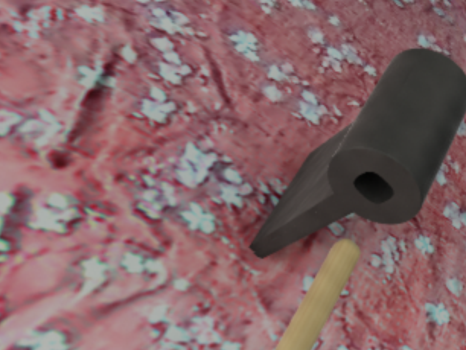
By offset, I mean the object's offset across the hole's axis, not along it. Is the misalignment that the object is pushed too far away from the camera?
Yes

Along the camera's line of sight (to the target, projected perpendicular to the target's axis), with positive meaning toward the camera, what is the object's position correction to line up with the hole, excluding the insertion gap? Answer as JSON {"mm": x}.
{"mm": 3.6}

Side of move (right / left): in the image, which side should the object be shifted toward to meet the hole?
Left

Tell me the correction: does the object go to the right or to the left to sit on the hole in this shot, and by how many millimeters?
To the left, 1.6 millimeters
